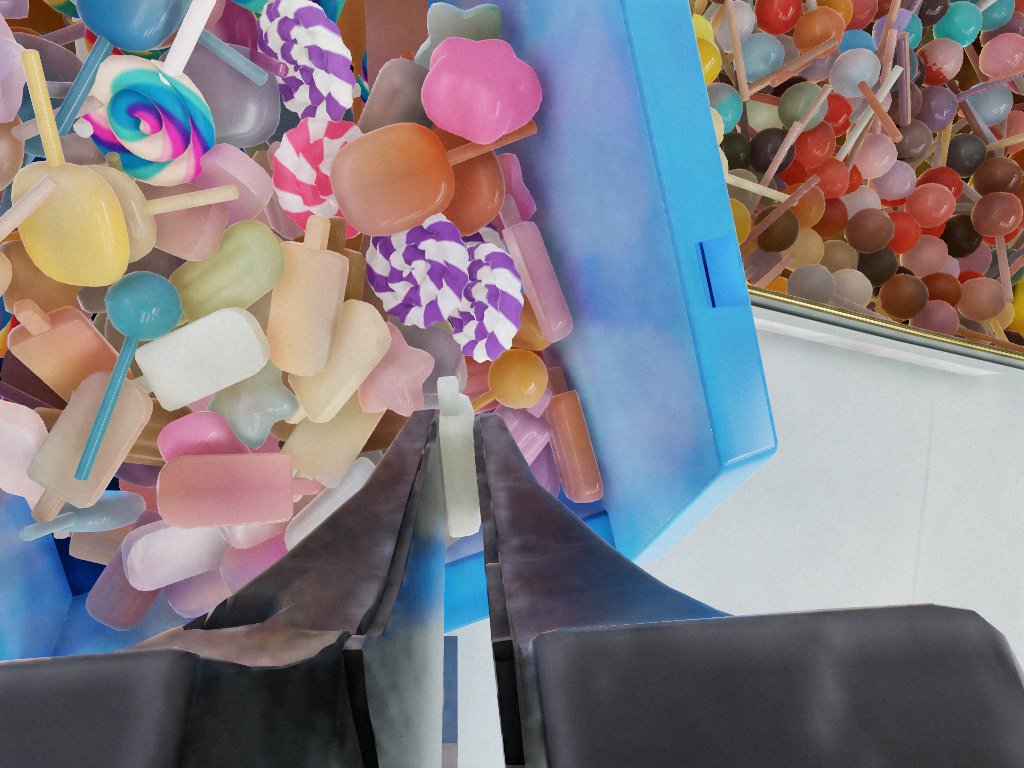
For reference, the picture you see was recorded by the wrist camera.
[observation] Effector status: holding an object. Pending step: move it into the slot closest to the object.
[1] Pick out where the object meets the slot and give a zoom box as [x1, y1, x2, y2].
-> [230, 208, 790, 768]
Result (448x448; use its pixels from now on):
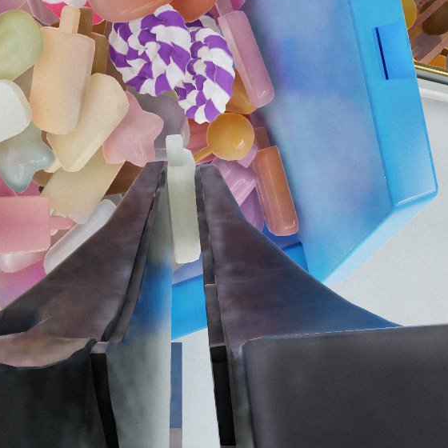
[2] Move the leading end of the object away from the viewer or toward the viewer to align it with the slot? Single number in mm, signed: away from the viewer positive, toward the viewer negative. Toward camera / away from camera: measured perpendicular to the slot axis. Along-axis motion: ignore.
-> 7.6
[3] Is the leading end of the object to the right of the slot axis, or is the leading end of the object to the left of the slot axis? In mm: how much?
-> 7.5 mm right
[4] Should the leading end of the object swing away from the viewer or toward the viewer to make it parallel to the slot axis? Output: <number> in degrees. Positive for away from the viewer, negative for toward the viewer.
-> 1
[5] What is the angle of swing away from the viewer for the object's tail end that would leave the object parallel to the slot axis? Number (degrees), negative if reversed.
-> -1
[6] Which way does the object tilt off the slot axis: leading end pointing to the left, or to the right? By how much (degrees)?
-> 5° right
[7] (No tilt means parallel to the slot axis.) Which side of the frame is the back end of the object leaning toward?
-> Left
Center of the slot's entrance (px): (160, 386)
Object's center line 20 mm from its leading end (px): (182, 184)
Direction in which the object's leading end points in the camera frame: [0.04, 0.86, 0.51]
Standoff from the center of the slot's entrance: 60.1 mm
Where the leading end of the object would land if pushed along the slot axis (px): (185, 408)
